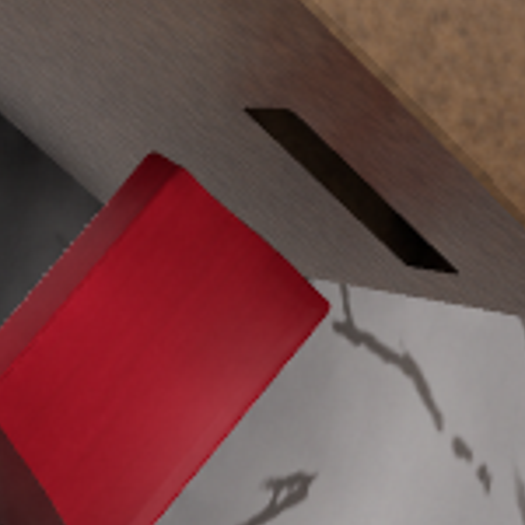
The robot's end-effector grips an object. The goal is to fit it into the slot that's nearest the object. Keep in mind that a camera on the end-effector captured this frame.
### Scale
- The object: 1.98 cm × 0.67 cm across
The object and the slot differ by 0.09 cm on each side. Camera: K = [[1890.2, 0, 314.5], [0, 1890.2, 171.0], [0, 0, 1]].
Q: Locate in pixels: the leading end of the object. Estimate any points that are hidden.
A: (246, 226)
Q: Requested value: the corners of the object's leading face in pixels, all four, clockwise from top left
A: (151, 145), (182, 163), (338, 305), (303, 283)
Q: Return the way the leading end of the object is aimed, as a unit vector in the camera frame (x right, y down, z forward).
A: [0.63, -0.76, 0.12]
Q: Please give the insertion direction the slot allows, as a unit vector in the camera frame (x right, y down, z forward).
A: [0.56, -0.78, 0.29]
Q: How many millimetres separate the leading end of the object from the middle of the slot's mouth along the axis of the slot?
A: 6.5 mm
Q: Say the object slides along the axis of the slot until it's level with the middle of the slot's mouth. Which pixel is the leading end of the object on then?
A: (289, 166)
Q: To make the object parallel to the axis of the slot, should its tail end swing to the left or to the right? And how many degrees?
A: 4° right
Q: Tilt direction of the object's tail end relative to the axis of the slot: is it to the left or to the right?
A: left
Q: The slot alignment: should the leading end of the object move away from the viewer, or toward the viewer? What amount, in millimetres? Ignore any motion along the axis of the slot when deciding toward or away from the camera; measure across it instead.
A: 4.5 mm toward
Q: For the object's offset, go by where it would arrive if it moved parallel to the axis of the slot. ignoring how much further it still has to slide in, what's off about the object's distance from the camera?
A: it's too far
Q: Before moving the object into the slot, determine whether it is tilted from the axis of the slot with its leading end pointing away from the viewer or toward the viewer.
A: toward
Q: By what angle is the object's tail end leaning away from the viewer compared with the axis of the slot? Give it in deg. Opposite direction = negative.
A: 10
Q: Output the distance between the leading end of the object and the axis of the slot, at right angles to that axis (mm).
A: 7.1
